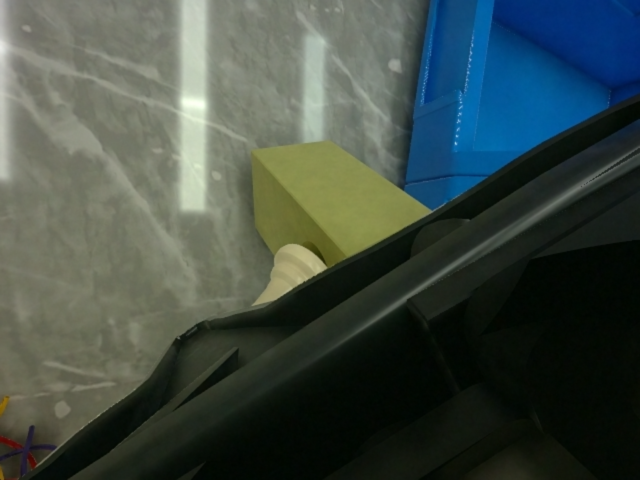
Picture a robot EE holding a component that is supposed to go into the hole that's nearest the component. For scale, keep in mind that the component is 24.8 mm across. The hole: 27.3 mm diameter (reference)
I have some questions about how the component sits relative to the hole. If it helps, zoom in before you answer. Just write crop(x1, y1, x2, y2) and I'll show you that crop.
crop(230, 170, 430, 370)
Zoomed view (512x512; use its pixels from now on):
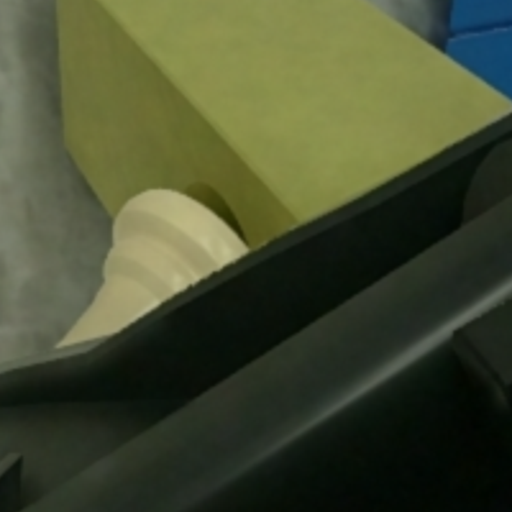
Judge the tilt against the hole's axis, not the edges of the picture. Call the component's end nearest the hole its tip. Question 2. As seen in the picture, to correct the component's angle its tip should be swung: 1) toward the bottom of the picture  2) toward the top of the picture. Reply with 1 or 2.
1
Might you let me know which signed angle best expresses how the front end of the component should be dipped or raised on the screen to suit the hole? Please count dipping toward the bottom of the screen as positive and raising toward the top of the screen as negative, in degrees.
+24°
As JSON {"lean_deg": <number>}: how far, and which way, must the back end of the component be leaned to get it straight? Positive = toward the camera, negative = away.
{"lean_deg": -8}
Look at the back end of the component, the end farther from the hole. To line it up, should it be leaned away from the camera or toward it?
Away
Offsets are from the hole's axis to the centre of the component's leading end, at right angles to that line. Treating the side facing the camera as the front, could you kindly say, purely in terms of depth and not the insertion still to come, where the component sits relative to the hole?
In front of it
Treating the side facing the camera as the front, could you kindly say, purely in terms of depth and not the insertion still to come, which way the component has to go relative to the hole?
Toward the back
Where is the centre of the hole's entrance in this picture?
(217, 273)
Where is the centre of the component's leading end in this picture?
(202, 263)
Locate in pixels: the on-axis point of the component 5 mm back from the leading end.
(177, 287)
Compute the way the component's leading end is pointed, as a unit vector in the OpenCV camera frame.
[0.64, -0.56, 0.52]
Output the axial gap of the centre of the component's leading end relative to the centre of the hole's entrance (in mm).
6.4 mm
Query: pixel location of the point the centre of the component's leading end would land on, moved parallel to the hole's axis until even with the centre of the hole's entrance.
(245, 251)
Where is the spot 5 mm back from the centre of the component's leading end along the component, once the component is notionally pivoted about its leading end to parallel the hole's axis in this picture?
(167, 273)
